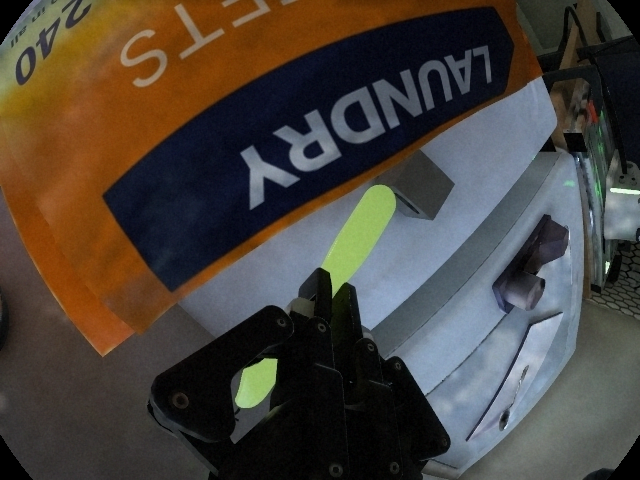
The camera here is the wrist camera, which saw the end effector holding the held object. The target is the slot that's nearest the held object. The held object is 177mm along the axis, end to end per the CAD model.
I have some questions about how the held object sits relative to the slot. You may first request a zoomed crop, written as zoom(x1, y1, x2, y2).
zoom(270, 110, 470, 310)
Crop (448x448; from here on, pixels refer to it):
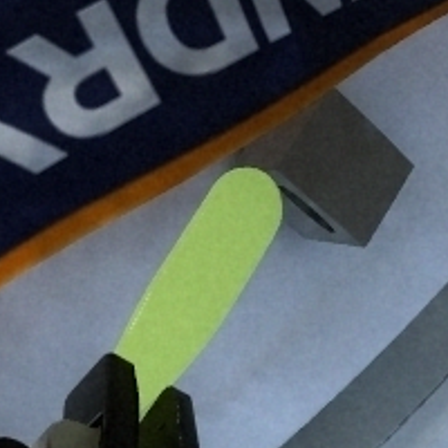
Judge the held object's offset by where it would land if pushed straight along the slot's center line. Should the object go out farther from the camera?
Yes
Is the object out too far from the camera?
No
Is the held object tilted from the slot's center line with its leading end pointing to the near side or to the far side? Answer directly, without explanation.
far side
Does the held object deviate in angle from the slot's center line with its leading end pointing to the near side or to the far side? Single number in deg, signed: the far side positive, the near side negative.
3
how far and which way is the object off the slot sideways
14.9 mm left
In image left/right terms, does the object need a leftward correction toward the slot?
No
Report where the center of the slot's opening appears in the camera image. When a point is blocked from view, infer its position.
(307, 209)
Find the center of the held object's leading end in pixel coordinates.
(266, 175)
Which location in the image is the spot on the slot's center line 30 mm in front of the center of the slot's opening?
(251, 293)
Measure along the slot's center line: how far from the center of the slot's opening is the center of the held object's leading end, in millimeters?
2.4 mm
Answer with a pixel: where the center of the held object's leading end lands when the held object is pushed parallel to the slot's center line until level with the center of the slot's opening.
(271, 168)
